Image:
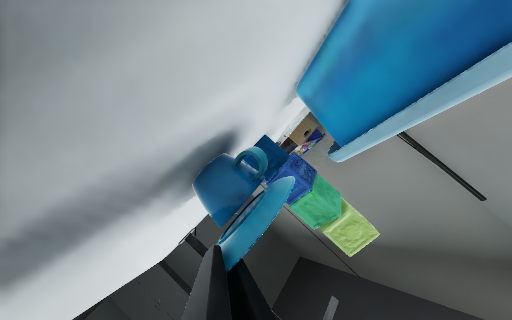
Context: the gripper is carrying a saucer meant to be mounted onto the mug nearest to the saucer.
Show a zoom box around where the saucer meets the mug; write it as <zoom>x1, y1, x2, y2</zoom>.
<zoom>130, 160, 290, 320</zoom>
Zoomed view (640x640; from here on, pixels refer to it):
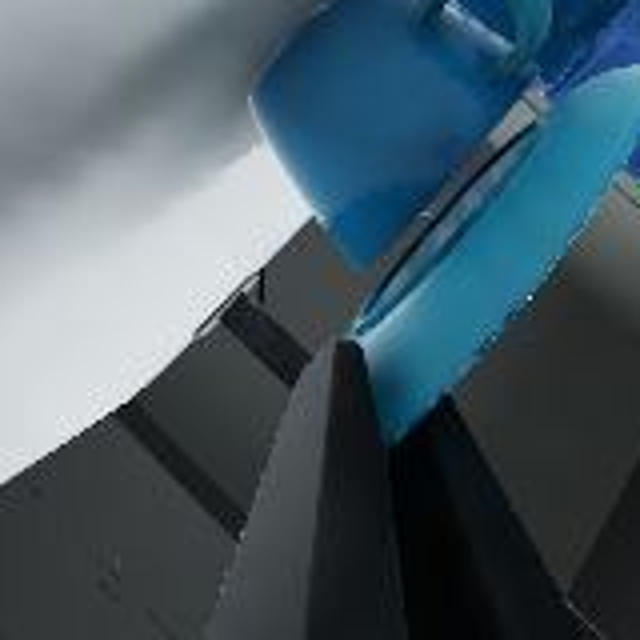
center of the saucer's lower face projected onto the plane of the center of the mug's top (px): (430, 196)
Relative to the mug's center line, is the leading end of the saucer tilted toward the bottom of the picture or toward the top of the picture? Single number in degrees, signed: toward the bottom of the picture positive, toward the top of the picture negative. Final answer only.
-1
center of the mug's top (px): (454, 165)
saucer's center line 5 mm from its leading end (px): (468, 232)
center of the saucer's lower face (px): (450, 214)
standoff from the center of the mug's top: 5.2 mm
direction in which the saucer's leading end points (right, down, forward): [-0.73, -0.68, 0.08]
